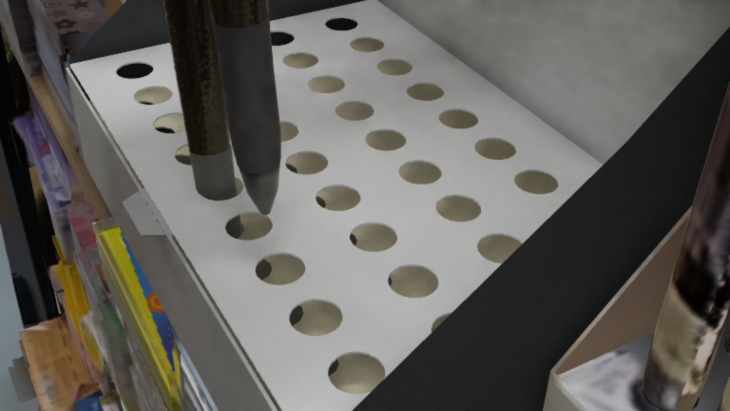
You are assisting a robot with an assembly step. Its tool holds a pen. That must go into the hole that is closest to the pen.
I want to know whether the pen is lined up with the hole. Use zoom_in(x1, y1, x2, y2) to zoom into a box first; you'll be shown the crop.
zoom_in(130, 30, 410, 310)
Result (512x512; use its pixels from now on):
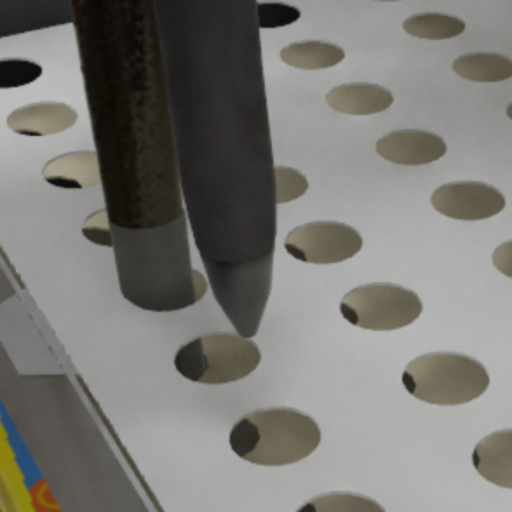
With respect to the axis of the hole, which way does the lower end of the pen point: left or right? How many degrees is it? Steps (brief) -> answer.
Lower end at (247, 331)
30 mm back along its center line: (221, 130)
If it were straight, that would be at (234, 118)
The difference has a component of 13.0 px left
At about 9.01 px/mm, that's 13.0 / 9.01 = 1.4 mm
Its top leans asin(1.4 / 30) = 3° that way, so its lower end points right
So: Right, 3 degrees
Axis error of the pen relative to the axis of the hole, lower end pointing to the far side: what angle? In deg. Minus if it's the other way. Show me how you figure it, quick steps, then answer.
If it were straight, the pen would be seen about 53° from end-on
It's seen about 49° from end-on
Its top leans 53 - 49 = 4° to the near side, so its lower end points to the far side
So: 4
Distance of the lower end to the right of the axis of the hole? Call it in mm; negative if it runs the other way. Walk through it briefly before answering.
Lower end at (247, 331), hole at (275, 435)
Gap along the axis ≈ 16.9 mm
Pushed straight in, it lands at (254, 436)
Its miss has a component of 20.5 px left
Scale that way ≈ 7.76 px/mm
Offset = 20.5 / 7.76 = 2.6 mm
So: -2.6
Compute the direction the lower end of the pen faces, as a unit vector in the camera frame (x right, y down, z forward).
[0.02, 0.75, 0.66]
